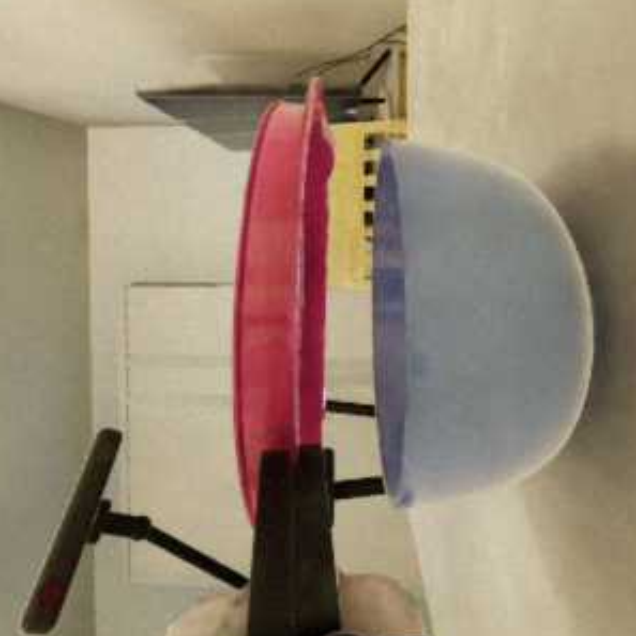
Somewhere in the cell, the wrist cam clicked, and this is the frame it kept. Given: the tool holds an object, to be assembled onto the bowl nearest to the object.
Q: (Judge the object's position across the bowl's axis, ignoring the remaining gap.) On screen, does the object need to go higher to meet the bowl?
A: No
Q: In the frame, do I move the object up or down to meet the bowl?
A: down
